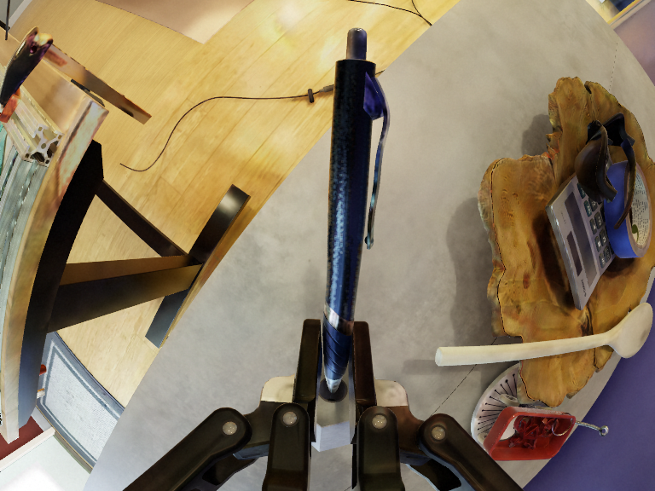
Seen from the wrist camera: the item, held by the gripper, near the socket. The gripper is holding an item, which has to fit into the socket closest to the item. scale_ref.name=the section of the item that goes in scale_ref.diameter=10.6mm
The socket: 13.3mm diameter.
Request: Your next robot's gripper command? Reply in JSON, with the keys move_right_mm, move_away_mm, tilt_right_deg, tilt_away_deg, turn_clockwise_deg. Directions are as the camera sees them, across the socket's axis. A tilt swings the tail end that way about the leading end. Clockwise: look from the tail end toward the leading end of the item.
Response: {"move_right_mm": -0.3, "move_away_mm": 1.6, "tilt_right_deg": 1, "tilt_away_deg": -7, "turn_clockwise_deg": 0}

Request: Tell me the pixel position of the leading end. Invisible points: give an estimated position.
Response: [332, 390]

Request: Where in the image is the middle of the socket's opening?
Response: [332, 389]

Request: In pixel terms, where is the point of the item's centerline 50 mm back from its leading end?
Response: [339, 314]

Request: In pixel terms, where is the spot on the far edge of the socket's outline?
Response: [333, 378]

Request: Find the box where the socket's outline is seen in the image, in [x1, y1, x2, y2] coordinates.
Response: [318, 378, 345, 401]

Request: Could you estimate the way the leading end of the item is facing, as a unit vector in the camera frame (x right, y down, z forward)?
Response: [-0.04, 0.89, 0.45]

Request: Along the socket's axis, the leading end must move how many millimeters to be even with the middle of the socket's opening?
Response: 2 mm

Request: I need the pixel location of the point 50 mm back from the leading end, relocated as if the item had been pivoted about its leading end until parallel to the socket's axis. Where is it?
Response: [340, 327]

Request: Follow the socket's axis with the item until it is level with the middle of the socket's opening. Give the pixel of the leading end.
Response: [332, 392]
